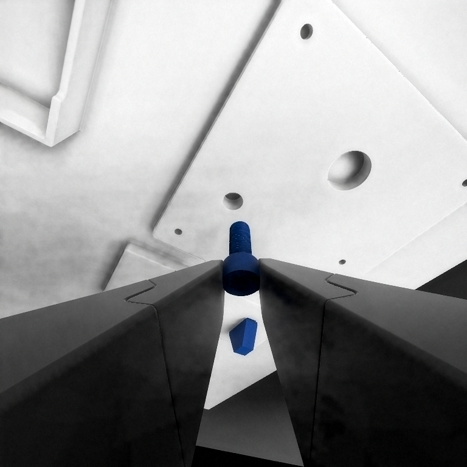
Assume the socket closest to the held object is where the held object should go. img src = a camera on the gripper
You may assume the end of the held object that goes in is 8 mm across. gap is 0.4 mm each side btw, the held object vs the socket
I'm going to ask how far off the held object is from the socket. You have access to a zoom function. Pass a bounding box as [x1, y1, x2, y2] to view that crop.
[170, 160, 310, 300]
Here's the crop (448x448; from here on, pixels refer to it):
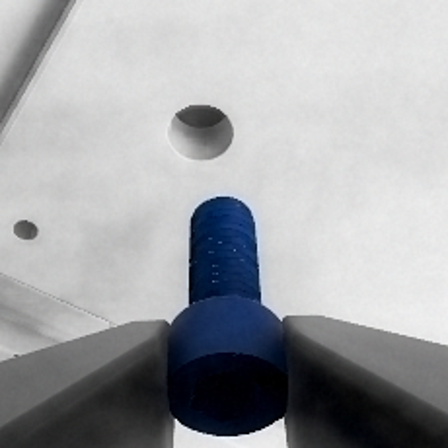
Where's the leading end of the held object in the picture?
x=222, y=222
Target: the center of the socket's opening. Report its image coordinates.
x=200, y=134
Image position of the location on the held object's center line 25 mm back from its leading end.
x=227, y=374
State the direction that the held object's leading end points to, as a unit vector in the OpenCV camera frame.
[0.00, -0.62, 0.79]
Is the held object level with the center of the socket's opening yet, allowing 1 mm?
no
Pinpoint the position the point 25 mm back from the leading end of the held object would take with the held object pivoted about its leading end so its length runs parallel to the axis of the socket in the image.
x=225, y=375
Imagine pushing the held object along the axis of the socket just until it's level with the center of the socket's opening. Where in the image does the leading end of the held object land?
x=221, y=149
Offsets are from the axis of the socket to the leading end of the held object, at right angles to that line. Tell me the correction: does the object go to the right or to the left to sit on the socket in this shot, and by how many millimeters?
To the left, 2.9 millimeters
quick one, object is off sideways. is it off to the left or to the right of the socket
to the right
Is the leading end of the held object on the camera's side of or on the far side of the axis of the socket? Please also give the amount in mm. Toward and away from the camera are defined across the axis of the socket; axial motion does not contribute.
far side, 2.5 mm
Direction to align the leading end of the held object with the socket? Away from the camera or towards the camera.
towards
